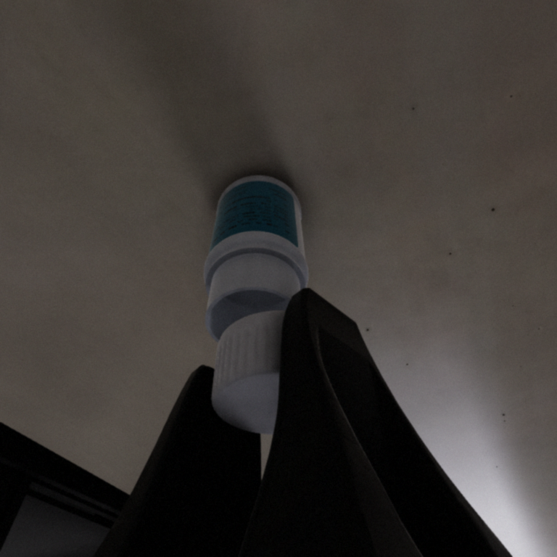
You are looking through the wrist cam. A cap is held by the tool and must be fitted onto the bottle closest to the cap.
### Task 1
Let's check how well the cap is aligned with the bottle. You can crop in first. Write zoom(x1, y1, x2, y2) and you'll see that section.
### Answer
zoom(200, 180, 470, 450)
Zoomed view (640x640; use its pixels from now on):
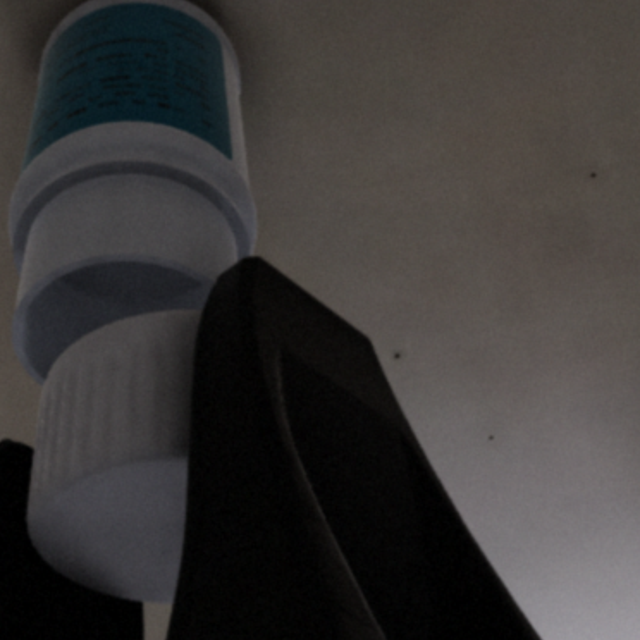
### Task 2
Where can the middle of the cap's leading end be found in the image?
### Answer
(186, 402)
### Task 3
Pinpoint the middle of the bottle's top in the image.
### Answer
(128, 340)
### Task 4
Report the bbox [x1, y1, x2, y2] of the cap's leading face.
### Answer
[41, 308, 331, 478]
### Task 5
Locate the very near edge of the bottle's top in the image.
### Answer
(126, 253)
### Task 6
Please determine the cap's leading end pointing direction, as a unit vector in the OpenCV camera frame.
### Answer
[-0.01, -0.70, 0.72]
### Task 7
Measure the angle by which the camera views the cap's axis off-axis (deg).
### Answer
55
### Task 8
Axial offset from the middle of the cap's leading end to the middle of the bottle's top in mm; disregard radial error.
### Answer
11 mm
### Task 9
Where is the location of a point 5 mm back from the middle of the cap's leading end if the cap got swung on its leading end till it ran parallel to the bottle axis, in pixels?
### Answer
(187, 435)
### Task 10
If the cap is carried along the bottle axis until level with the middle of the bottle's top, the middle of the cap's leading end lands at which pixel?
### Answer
(185, 340)
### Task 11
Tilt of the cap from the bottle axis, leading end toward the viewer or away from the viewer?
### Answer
Toward
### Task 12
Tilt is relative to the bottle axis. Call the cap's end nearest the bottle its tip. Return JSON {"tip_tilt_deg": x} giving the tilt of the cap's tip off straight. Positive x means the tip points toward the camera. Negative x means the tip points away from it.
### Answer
{"tip_tilt_deg": 4}
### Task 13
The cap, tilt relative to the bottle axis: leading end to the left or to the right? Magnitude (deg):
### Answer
0°
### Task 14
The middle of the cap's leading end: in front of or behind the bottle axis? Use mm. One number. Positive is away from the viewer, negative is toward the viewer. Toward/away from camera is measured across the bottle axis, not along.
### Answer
0
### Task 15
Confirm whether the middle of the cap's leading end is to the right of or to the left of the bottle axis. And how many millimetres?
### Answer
8 mm right
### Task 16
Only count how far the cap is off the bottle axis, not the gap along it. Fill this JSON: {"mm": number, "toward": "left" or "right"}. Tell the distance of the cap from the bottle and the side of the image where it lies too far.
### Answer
{"mm": 8, "toward": "right"}
